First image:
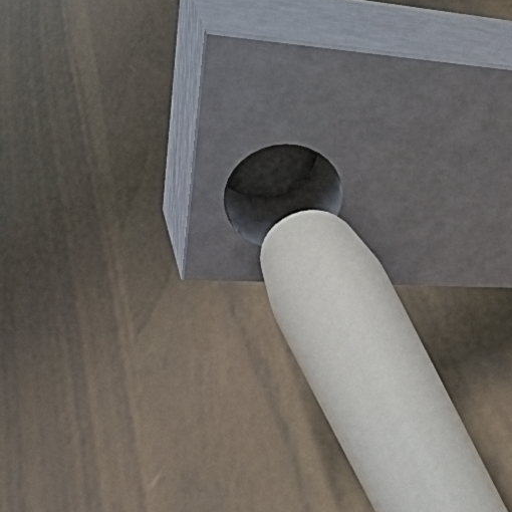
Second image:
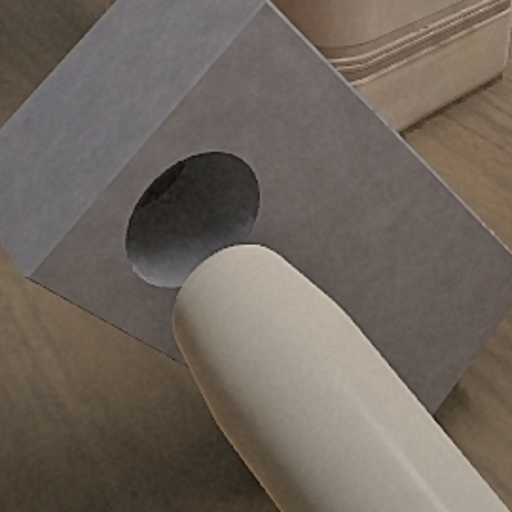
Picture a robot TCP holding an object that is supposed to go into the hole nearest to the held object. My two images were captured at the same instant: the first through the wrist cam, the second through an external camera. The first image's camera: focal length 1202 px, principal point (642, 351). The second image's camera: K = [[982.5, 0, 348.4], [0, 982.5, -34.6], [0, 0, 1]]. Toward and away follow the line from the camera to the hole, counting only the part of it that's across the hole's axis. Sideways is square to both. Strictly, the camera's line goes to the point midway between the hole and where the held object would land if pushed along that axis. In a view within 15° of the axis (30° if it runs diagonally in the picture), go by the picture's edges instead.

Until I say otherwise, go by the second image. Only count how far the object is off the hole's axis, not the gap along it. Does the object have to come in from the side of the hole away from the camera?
Yes
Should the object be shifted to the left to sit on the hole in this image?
No
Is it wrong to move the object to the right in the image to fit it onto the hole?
No
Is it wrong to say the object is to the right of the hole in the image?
Yes
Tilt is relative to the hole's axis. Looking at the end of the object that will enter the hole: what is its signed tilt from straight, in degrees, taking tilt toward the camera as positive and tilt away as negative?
5°
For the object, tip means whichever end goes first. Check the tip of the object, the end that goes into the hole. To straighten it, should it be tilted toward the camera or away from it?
Away from it
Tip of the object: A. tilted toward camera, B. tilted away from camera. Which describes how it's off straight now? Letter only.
A
